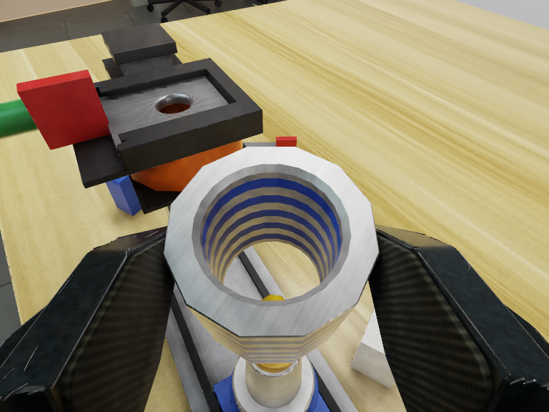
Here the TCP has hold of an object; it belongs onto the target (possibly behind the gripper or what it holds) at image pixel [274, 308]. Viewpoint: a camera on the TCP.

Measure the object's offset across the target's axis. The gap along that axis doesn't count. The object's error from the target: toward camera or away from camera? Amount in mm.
Toward camera, 1.9 mm.

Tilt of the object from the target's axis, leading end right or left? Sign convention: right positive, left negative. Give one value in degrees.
0

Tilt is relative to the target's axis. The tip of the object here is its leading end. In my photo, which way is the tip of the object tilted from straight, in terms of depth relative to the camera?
Away from the camera

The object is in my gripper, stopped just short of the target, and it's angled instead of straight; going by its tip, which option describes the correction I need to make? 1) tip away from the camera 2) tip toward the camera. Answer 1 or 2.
2
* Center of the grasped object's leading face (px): (271, 287)
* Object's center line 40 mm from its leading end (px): (271, 234)
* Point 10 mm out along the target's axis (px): (274, 295)
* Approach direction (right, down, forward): [-0.01, 0.69, 0.72]
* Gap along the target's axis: 18.4 mm
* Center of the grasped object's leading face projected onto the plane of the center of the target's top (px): (271, 313)
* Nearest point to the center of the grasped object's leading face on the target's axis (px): (274, 282)
